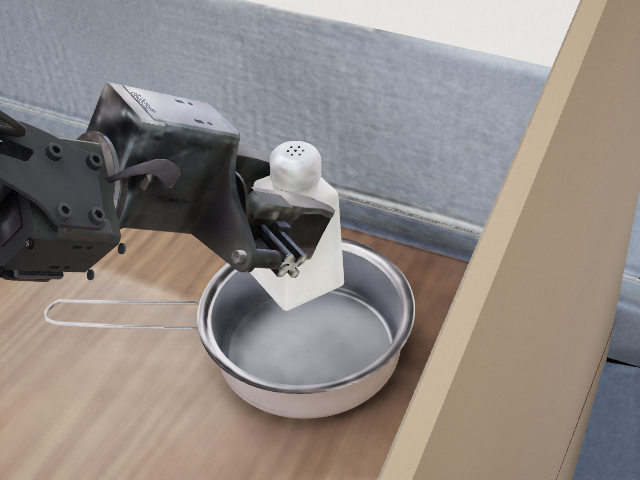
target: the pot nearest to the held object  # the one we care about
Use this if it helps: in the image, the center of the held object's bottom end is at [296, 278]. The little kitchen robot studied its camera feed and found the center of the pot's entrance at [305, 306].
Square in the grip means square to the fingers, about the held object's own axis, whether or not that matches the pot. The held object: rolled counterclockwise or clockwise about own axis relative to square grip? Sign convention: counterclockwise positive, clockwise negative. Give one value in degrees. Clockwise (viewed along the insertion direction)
0
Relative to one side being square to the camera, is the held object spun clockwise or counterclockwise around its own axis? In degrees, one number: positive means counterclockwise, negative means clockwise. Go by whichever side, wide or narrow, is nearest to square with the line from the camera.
32
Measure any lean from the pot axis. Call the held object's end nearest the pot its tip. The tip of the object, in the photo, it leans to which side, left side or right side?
left
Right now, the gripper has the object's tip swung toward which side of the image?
Left
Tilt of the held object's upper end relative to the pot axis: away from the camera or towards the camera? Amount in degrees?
away, 1°
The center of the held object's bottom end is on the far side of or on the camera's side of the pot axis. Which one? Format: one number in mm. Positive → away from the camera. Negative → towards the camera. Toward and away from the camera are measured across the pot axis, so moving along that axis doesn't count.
16
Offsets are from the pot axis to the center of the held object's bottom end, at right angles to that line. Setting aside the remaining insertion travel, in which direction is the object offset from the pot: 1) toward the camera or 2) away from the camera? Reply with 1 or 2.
2
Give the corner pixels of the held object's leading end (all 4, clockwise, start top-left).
[247, 271], [306, 246], [345, 285], [284, 313]
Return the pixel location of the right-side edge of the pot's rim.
[405, 297]
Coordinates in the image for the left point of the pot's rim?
[204, 316]
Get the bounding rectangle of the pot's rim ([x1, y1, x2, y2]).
[205, 239, 406, 385]
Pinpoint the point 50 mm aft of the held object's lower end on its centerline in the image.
[295, 195]
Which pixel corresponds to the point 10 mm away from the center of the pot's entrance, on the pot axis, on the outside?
[304, 291]
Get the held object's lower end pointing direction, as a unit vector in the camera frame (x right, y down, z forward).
[-0.01, 0.76, 0.65]
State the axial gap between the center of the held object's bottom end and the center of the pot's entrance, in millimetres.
4 mm
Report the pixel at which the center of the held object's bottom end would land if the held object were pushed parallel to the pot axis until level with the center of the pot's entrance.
[296, 284]
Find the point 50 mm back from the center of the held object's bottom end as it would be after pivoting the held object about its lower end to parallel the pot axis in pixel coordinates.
[288, 197]
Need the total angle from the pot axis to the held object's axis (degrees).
4°
